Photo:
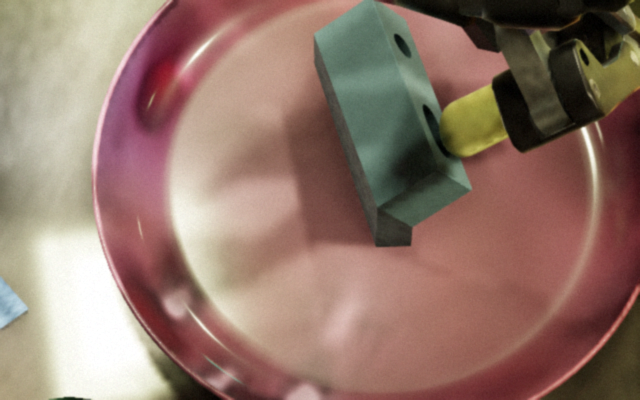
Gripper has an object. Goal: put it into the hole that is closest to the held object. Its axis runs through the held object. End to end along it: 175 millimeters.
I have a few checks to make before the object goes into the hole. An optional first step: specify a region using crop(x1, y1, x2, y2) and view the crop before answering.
crop(380, 80, 500, 200)
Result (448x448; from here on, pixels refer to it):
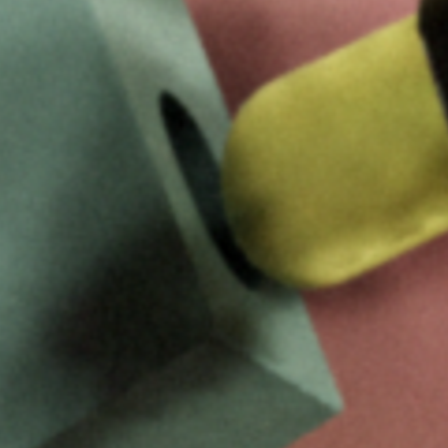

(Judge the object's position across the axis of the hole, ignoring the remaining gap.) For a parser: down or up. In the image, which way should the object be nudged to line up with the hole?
up

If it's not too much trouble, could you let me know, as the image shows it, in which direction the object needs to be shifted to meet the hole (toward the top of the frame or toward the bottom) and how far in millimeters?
Toward the top of the frame, 3.0 mm

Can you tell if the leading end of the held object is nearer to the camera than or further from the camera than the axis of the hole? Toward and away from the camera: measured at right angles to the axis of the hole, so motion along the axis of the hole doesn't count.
Nearer

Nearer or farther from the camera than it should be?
nearer

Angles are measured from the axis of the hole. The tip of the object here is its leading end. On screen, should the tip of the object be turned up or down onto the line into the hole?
down

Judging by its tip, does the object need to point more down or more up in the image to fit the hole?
down

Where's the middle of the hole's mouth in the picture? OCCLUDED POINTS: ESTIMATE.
[209, 190]

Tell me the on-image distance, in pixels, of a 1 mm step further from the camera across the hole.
3.5

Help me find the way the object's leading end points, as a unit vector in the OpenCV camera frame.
[-0.84, 0.40, 0.37]

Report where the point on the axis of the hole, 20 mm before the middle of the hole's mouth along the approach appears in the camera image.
[394, 71]

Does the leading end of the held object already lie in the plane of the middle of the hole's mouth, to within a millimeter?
Yes

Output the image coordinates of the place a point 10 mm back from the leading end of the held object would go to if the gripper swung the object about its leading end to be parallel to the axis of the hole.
[321, 159]
